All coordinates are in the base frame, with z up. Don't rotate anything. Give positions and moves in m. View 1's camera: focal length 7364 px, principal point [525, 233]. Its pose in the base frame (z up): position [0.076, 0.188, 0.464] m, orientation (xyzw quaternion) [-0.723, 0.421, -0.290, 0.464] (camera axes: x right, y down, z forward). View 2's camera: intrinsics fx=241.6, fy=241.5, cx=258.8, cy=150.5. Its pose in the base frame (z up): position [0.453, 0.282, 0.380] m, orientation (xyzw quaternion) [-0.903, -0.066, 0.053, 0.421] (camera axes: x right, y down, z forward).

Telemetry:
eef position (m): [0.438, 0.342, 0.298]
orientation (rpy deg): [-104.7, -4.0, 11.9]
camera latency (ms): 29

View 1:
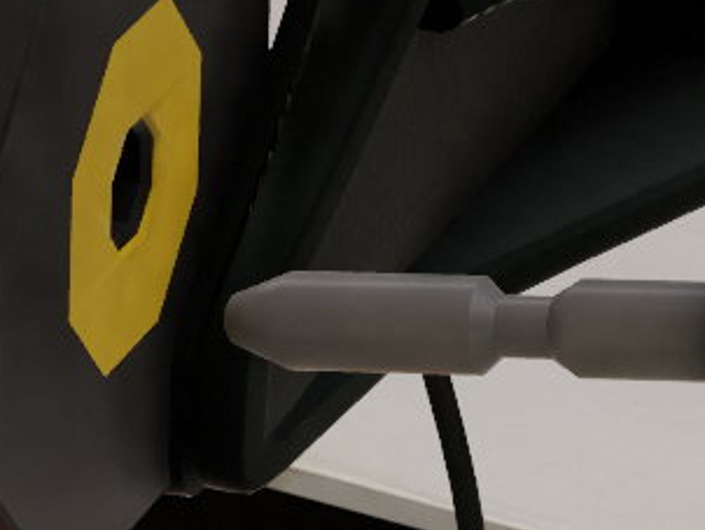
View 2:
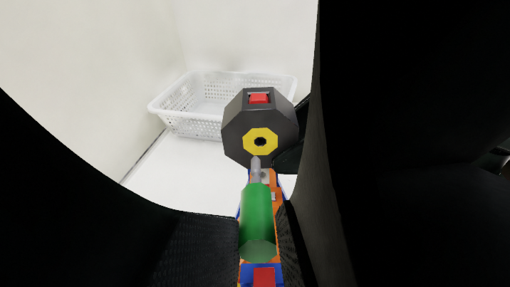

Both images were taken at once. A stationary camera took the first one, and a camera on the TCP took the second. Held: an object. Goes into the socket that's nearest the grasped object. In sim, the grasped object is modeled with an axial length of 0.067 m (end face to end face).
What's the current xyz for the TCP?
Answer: [0.438, 0.342, 0.298]
